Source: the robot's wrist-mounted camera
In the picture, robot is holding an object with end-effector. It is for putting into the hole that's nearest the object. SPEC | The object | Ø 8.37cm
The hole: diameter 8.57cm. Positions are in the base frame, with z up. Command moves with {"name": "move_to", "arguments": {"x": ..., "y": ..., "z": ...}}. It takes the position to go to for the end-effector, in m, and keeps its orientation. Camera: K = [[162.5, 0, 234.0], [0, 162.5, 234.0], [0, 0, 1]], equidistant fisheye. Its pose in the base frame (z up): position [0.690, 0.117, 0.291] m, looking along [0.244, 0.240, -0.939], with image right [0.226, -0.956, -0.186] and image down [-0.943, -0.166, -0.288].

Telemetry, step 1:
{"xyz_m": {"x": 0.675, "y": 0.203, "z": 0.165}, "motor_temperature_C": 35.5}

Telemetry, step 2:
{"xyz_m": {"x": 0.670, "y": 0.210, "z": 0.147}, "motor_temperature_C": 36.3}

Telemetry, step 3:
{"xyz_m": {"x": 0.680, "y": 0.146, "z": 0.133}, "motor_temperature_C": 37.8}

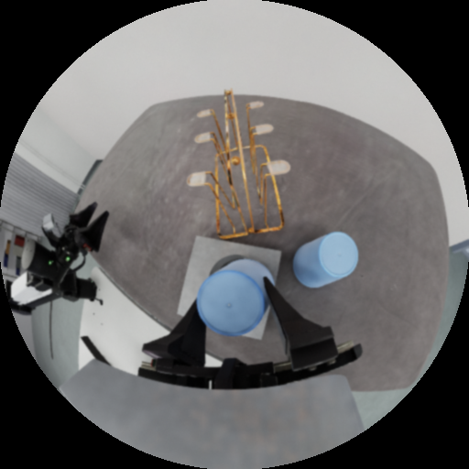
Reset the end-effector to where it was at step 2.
{"name": "move_to", "arguments": {"x": 0.670, "y": 0.210, "z": 0.147}}

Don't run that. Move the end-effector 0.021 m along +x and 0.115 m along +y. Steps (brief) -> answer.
Now at {"x": 0.680, "y": 0.146, "z": 0.133}
Move by {"x": 0.021, "y": 0.115, "z": 0.000}
x: 0.680 + 0.021 = 0.701
y: 0.146 + 0.115 = 0.261
z: 0.133 + 0.000 = 0.133
So: {"name": "move_to", "arguments": {"x": 0.701, "y": 0.261, "z": 0.133}}
